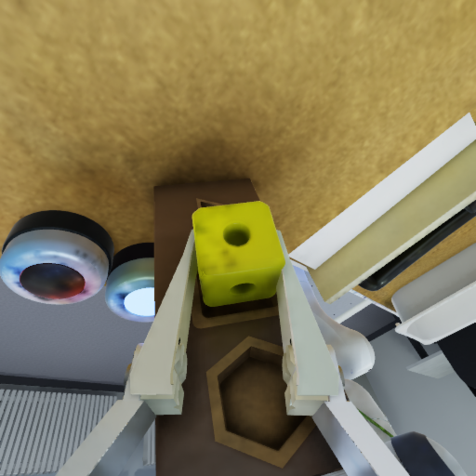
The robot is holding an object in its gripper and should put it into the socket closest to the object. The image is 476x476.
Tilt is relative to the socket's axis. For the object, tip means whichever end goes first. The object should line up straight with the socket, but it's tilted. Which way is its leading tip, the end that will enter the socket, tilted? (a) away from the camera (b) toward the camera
a
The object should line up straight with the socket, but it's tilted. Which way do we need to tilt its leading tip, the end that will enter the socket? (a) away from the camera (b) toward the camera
b
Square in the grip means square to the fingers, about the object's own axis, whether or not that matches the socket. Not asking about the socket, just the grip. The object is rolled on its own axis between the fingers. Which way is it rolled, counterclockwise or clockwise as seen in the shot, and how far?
Counterclockwise, 10.4°
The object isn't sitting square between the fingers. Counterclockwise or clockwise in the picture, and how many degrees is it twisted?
Counterclockwise, 10.4°
